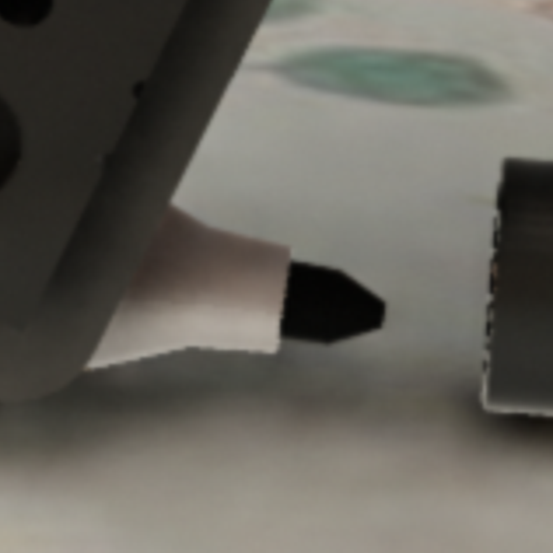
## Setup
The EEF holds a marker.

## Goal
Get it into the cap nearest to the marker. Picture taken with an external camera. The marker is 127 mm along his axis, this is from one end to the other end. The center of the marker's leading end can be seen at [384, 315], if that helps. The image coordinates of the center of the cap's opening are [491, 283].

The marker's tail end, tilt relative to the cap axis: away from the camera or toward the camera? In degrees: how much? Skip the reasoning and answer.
Toward, 2.4°

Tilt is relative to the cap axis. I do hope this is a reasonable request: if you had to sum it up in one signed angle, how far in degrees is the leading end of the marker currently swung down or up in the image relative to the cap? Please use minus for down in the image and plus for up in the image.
-4.7°

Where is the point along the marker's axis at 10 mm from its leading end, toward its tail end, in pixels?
[217, 288]

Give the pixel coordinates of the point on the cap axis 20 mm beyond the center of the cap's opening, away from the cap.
[156, 258]

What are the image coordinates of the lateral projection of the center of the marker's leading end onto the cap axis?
[387, 275]

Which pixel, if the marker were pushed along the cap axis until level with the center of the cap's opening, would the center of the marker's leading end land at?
[488, 322]
